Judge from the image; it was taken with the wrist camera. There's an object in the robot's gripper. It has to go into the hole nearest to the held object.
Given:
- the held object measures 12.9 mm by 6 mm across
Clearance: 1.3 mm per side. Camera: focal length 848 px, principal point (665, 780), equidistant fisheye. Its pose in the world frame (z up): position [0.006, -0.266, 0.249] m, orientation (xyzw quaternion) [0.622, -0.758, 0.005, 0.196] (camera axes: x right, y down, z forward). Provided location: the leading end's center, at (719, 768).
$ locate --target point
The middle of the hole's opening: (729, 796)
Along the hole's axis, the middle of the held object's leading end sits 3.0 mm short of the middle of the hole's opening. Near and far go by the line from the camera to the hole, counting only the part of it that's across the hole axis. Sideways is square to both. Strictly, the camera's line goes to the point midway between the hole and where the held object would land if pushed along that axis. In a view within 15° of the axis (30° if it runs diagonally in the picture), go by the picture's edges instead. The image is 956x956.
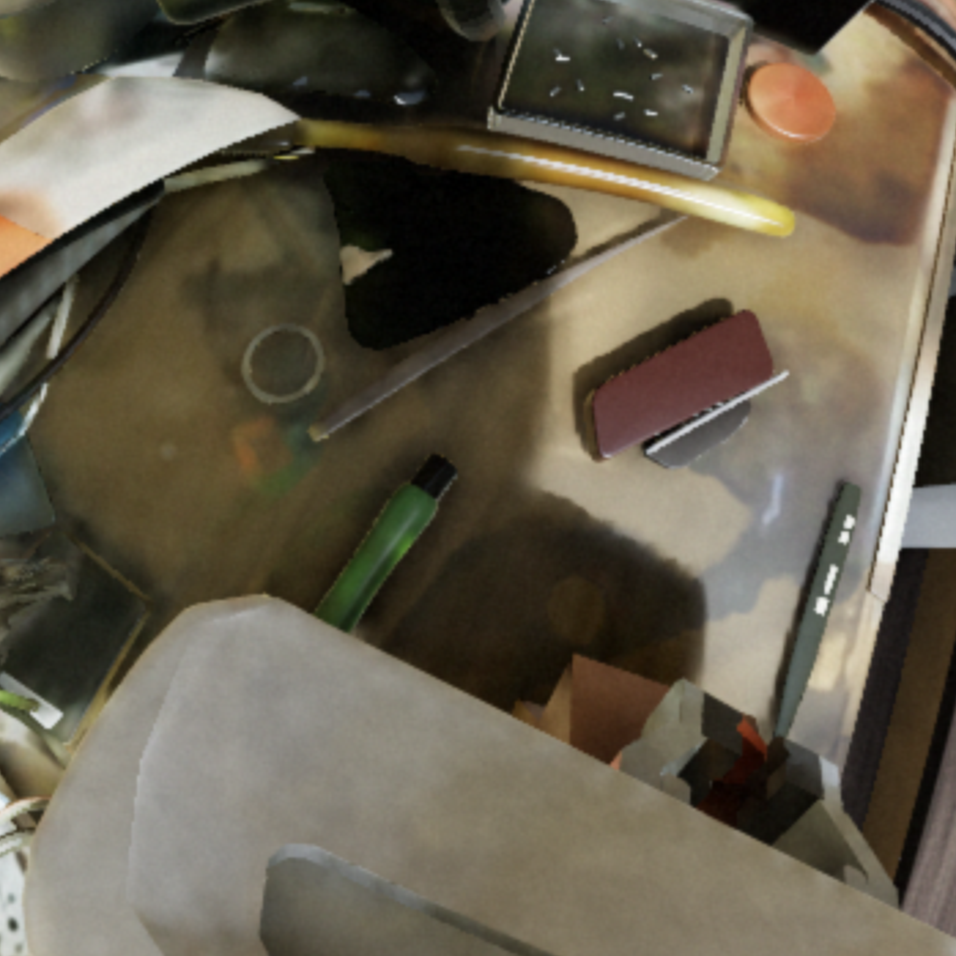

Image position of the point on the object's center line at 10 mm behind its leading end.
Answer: (742, 738)

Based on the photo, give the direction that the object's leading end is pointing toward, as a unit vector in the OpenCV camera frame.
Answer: [-0.46, 0.63, 0.62]

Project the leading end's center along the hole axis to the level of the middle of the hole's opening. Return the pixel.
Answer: (712, 777)

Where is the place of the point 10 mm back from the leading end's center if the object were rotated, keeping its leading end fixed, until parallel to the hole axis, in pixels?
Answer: (741, 738)

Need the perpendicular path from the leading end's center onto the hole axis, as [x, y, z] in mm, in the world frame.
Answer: [-4.0, -2.1, 3.8]

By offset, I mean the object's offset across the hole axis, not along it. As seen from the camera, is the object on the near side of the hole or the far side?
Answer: far

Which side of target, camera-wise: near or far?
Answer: Far.

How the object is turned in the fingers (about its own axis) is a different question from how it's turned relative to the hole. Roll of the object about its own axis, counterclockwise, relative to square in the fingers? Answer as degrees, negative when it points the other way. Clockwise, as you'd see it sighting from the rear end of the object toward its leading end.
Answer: -1

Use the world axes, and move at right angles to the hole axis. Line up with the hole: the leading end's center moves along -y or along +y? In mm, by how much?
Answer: 2 mm -y

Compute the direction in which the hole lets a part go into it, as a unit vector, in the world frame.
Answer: [-0.73, 0.41, -0.54]

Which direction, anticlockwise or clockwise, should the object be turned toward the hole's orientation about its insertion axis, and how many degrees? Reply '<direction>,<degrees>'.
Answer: anticlockwise,9

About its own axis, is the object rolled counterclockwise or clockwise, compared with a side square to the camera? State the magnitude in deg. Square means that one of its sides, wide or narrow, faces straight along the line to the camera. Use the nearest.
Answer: 21 deg counterclockwise
